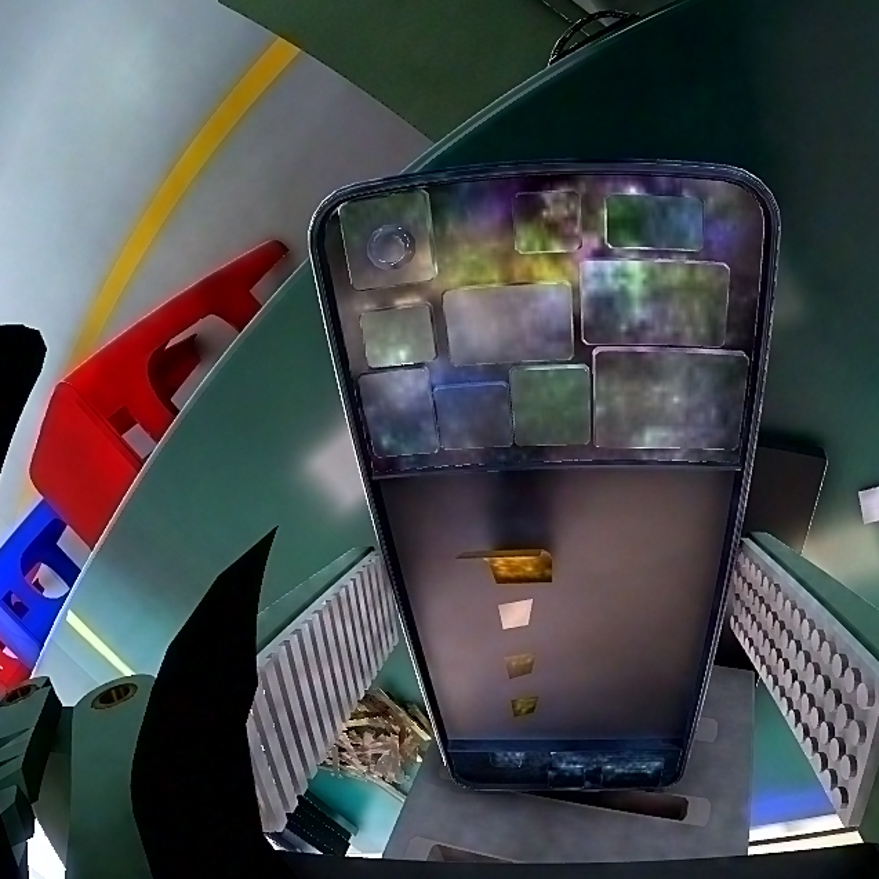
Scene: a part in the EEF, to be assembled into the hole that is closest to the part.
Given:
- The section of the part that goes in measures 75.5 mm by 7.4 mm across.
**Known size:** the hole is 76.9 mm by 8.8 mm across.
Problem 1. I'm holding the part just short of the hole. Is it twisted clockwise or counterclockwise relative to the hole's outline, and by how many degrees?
Counterclockwise, 12 degrees.
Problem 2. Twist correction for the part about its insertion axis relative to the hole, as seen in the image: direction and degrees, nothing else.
clockwise 12°
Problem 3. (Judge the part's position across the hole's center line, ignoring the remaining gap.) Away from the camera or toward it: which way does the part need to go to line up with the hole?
toward
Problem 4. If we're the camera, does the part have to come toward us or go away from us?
toward us
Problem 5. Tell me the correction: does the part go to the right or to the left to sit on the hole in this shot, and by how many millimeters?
To the right, 1.7 millimeters
